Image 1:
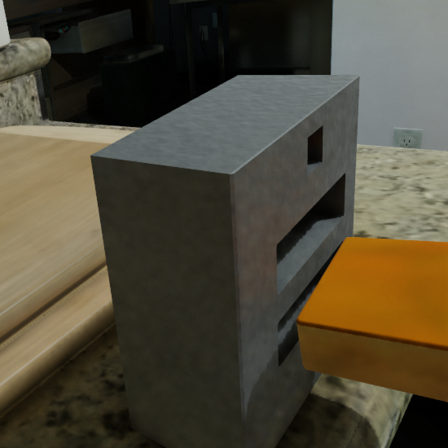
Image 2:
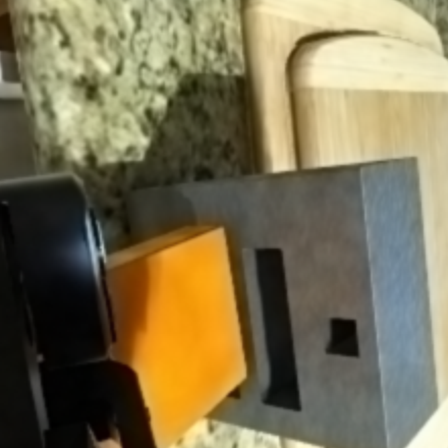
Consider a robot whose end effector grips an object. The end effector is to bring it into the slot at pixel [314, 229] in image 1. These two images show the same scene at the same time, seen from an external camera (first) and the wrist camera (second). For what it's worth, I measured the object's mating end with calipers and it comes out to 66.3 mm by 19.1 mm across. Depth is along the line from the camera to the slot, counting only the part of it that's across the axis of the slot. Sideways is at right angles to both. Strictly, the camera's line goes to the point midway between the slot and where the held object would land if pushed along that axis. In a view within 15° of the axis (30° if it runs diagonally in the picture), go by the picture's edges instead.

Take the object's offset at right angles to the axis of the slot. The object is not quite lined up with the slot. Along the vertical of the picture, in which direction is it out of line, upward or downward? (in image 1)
Downward

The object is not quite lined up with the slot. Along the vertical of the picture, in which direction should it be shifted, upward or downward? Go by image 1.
Upward

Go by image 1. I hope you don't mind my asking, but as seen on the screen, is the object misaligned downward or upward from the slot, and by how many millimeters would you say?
Downward, 23.6 mm

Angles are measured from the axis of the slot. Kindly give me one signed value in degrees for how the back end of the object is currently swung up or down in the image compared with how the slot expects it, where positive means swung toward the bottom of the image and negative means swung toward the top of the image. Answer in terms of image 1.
-9°

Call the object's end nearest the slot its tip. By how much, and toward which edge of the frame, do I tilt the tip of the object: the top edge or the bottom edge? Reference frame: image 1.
9° toward the top edge

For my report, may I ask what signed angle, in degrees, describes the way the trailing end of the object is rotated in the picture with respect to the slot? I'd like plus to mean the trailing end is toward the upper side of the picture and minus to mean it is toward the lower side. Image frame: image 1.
+9°
